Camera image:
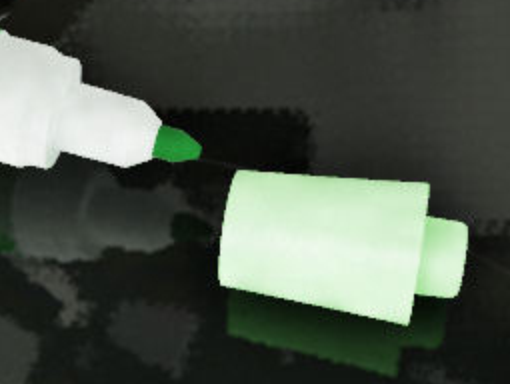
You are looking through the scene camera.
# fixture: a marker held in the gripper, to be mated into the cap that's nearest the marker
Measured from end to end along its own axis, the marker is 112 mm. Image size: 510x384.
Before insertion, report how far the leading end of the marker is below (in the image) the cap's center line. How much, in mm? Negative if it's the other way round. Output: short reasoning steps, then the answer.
Leading end at (200, 152), cap at (230, 227)
Gap along the axis ≈ 5.4 mm
Pushed straight in, it lands at (241, 157)
Its miss has a component of 71.0 px up in the image
Scale that way ≈ 7.65 px/mm
Offset = 71.0 / 7.65 = 9.3 mm
Final answer: -9.3
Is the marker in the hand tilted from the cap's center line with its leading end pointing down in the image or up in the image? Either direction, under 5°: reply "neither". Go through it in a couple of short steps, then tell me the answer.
Leading end at (200, 152)
20 mm back along its center line: (57, 113)
If it were straight, that would be at (56, 134)
The difference has a component of 21.1 px up in the image
At about 7.29 px/mm, that's 21.1 / 7.29 = 2.9 mm
Its tail end leans asin(2.9 / 20) = 8° that way, so its leading end points down in the image
Final answer: Down
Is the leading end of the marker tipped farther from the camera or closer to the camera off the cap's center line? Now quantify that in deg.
Farther, 6°
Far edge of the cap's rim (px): (236, 227)
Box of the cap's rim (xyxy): [220, 176, 239, 279]
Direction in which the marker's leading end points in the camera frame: [0.93, 0.28, -0.22]
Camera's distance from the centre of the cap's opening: 15.1 cm
